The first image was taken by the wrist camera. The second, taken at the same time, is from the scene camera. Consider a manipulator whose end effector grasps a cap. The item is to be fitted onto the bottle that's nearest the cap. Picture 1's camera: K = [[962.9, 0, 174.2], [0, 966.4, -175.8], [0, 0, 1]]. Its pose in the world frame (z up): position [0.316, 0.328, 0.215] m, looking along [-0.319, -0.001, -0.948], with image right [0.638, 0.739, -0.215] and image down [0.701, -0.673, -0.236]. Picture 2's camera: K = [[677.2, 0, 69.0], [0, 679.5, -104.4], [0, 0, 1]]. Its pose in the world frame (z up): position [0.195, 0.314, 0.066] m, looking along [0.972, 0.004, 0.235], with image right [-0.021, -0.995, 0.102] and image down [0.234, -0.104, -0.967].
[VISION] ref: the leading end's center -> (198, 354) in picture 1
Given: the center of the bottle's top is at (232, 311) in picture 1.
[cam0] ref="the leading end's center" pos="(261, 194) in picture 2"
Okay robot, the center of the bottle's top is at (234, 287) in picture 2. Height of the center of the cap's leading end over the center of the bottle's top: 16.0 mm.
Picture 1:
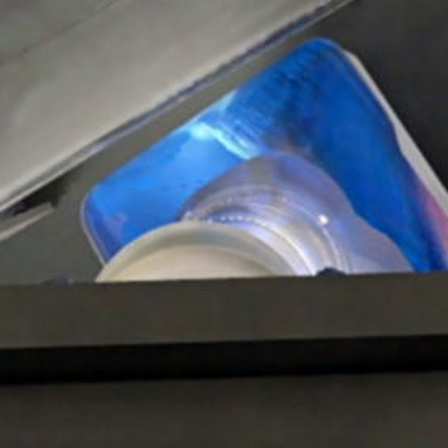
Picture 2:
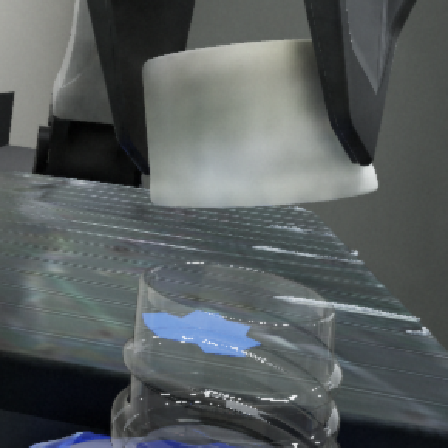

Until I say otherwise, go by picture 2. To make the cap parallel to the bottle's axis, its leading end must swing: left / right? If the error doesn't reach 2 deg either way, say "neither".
left

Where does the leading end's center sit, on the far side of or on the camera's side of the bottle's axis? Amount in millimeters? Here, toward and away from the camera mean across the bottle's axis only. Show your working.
Picture 2: leading end at (261, 194), bottle at (234, 287)
Picture 1: leading end at (198, 354), bottle at (232, 311)
Let g be the gap along the axis, d the offset away from picture 2's camera, and s the offset to the right in picture 2
s ≈ 4.0 mm
In picture 2 it looks 15.8 mm out along the axis: 0.97 g + 0.25 d = 15.8
In picture 1 it looks -0.7 mm across the axis (right is positive): 0.87 d - 0.5 s = -0.7
Solving: g = 15.9 mm, d = 1.5 mm
Final answer: far side, 1.5 mm

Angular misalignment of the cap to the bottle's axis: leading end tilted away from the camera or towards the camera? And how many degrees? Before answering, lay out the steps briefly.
If it were straight, the cap would be seen about 82° from end-on
It's seen about 85° from end-on
Its rear end leans 85 - 82 = 3° away from the camera, so its leading end points towards the camera
Final answer: towards, 3 deg
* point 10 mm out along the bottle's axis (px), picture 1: (222, 326)
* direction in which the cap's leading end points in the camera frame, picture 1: [0.01, 0.27, 0.96]
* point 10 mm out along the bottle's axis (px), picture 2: (237, 227)
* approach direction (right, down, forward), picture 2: [-0.10, 0.97, -0.24]
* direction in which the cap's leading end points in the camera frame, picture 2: [0.08, 0.94, -0.34]
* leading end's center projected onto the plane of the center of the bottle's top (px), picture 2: (257, 289)
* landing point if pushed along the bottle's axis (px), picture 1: (215, 329)

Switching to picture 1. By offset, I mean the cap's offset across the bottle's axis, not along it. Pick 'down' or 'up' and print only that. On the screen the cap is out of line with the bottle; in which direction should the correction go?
up

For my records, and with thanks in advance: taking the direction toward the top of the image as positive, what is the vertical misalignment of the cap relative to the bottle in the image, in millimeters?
-3.0 mm
